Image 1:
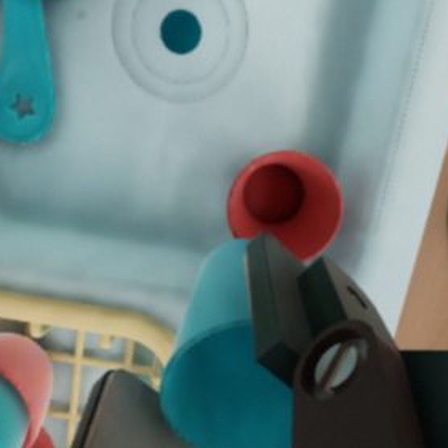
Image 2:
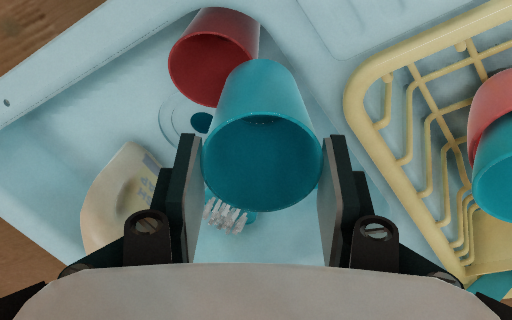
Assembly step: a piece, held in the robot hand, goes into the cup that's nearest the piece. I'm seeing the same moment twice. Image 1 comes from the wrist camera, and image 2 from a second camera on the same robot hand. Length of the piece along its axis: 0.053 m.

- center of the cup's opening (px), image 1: [284, 210]
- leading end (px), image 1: [245, 280]
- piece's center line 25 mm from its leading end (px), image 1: [248, 324]
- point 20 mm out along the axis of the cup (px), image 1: [291, 219]
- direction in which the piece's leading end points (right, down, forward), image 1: [0.00, -0.43, 0.90]
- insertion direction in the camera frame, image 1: [0.01, -0.24, 0.97]
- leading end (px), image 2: [260, 92]
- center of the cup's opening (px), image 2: [211, 72]
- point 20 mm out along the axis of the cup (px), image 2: [202, 98]
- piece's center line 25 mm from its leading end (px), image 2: [260, 122]
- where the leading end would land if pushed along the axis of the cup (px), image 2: [265, 68]
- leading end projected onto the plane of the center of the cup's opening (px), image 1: [244, 266]
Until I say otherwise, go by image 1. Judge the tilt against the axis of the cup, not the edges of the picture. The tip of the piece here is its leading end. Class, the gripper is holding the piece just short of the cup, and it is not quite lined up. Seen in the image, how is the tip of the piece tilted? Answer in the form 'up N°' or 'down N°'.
up 12°
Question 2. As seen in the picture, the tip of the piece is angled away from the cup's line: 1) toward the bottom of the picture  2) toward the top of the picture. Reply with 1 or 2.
2
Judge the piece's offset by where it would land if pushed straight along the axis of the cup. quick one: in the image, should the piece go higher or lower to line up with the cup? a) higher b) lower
a
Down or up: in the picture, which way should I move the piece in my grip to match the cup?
up
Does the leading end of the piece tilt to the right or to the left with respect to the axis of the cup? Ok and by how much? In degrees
1° left
